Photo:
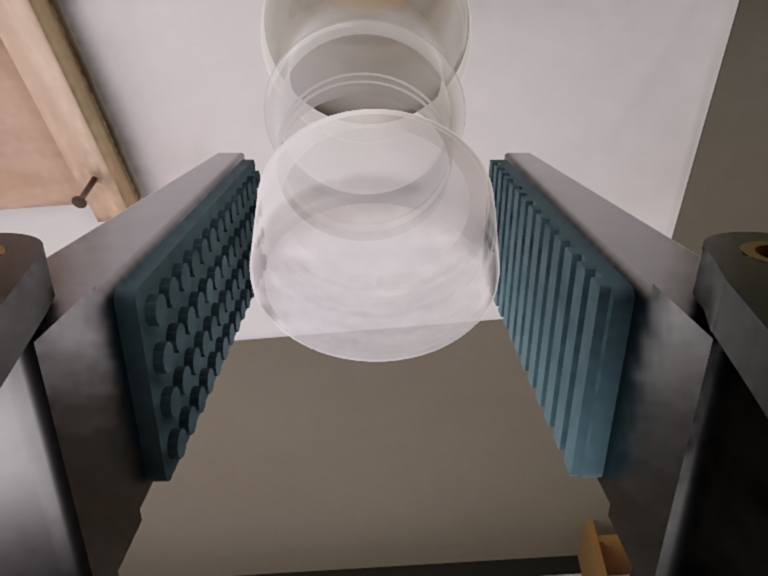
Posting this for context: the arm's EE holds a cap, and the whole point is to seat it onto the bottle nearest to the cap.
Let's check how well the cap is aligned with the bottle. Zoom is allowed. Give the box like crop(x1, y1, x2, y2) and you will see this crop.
crop(170, 30, 520, 380)
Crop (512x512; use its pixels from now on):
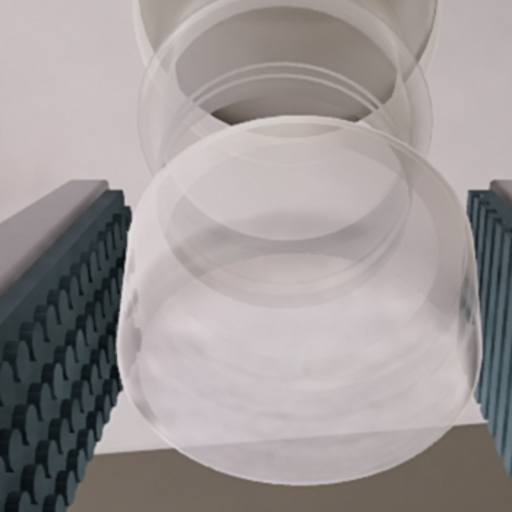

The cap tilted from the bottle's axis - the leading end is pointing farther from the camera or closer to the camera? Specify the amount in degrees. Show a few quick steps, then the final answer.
Leading end at [301, 263]
20 mm back along its center line: [299, 379]
If it were straight, that would be at [301, 376]
The difference has a component of 3.1 px farther from the camera
At about 6.55 px/mm, that's 3.1 / 6.55 = 0.5 mm
Its rear end leans asin(0.5 / 20) = 1° that way, so its leading end points closer to the camera
=> 1° closer

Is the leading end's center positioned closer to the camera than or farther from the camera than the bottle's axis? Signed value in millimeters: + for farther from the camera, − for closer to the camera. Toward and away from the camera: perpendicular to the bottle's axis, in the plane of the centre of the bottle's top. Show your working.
Leading end at [301, 263], bottle at [283, 199]
Gap along the axis ≈ 9.6 mm
Pushed straight on, it lands at [301, 218]
Its miss has a component of 19.1 px farther from the camera
Scale that way ≈ 6.45 px/mm
Offset = 19.1 / 6.45 = 3.0 mm
=> 3.0

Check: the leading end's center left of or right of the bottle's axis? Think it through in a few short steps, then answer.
Leading end at [301, 263], bottle at [283, 199]
Gap along the axis ≈ 9.6 mm
Pushed straight on, it lands at [301, 218]
Its miss has a component of 17.6 px right
Scale that way ≈ 7.64 px/mm
Offset = 17.6 / 7.64 = 2.3 mm
=> right

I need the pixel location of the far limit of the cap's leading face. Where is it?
[298, 381]

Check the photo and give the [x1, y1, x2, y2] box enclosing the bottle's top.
[154, 78, 411, 297]

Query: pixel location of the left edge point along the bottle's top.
[153, 197]

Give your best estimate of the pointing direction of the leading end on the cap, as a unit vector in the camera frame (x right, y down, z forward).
[0.00, -0.72, 0.69]

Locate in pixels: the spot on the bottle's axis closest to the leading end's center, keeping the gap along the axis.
[282, 243]
